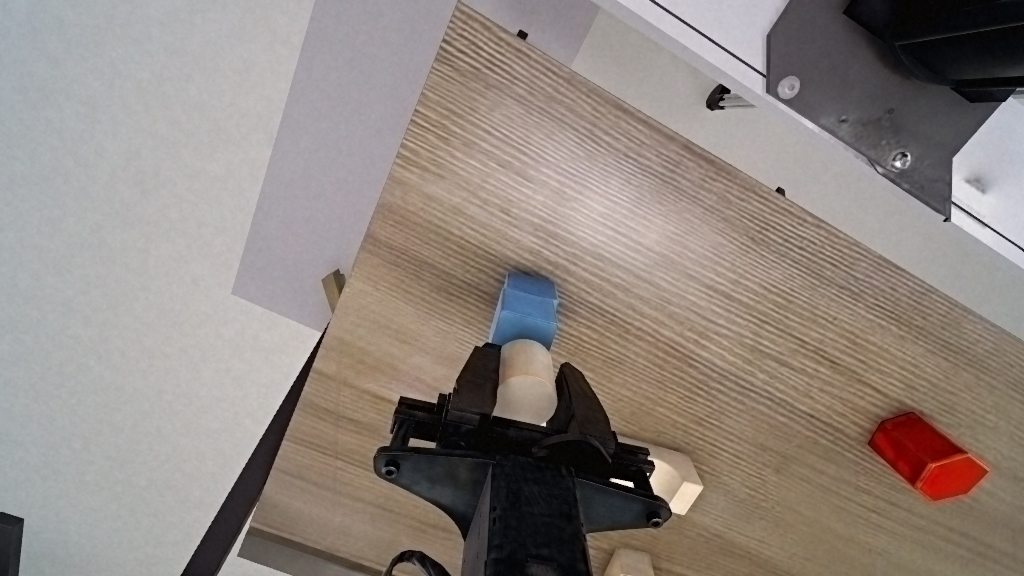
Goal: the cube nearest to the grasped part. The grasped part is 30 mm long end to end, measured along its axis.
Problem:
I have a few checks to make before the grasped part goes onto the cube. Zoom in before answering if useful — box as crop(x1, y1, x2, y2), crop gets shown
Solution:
crop(440, 280, 590, 430)
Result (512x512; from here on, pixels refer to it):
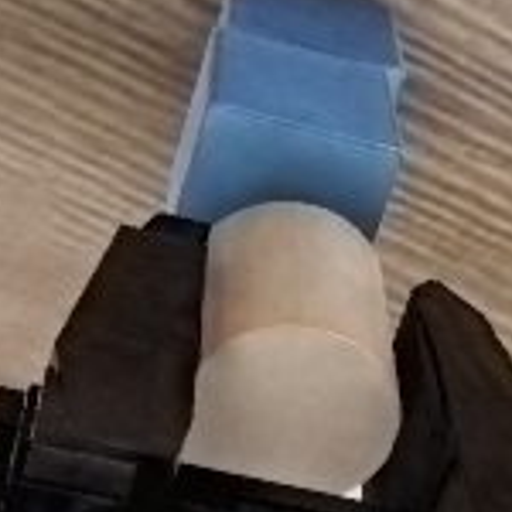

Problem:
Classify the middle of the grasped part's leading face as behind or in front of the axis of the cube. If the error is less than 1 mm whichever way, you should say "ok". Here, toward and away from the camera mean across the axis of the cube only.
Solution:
Behind

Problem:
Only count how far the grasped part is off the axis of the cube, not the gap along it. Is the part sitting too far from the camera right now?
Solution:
Yes

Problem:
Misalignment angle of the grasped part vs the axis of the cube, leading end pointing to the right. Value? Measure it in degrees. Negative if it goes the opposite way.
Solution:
0

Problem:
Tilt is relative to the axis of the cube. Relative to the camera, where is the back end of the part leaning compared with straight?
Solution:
Away from the camera

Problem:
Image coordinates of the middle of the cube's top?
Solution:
x=279, y=212

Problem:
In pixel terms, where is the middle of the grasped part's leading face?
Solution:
x=283, y=284

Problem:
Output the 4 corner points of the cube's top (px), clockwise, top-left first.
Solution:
x=207, y=100, x=408, y=152, x=348, y=318, x=155, y=270

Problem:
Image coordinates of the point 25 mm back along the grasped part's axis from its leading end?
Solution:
x=287, y=396

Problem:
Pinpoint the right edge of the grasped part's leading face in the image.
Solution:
x=382, y=282

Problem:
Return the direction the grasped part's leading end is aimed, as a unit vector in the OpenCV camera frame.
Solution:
[0.00, -0.42, 0.91]

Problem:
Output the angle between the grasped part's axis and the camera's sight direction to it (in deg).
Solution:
35°

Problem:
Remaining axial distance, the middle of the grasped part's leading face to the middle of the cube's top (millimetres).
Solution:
1.8 mm

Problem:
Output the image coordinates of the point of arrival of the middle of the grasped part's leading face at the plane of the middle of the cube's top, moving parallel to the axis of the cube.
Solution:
x=283, y=277

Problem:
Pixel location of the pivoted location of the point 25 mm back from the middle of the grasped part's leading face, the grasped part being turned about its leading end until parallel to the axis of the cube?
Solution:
x=285, y=390

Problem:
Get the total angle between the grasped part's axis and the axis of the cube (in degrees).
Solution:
2°
